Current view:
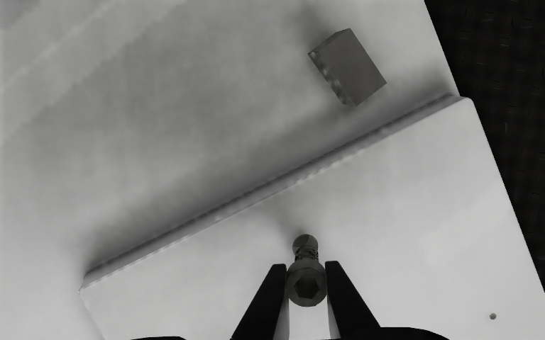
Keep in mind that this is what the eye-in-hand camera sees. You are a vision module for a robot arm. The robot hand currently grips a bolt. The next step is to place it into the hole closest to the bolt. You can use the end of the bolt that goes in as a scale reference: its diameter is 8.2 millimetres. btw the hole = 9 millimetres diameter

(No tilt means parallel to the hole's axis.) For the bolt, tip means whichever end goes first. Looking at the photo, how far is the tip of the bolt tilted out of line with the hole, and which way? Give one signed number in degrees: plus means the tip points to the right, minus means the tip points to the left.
13°
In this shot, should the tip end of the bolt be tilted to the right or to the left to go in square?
It should be tilted to the left.
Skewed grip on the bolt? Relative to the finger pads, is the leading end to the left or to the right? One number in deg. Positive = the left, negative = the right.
0
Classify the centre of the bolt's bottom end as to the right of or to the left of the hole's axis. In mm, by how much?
Right, 0.4 mm
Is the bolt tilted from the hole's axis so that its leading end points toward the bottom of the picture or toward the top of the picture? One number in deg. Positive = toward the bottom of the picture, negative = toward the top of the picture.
-1
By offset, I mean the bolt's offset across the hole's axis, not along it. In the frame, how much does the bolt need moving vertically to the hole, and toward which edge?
2.9 mm, toward the top edge
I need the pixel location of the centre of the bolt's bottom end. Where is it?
(306, 255)
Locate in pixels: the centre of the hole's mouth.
(305, 246)
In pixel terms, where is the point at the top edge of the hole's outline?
(305, 234)
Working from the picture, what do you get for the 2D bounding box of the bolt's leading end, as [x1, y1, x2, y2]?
[295, 244, 318, 266]
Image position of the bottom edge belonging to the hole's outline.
(305, 259)
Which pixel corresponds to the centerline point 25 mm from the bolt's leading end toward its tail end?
(306, 283)
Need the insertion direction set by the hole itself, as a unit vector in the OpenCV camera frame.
[-0.16, -0.16, 0.97]
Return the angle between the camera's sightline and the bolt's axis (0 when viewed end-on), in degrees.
19°
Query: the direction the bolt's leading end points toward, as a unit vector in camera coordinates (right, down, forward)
[0.06, -0.18, 0.98]
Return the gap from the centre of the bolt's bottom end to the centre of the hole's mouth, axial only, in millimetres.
1.1 mm
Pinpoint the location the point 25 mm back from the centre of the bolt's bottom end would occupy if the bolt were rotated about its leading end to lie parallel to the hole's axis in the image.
(324, 281)
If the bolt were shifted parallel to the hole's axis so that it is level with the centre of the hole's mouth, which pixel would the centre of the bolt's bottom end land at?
(306, 254)
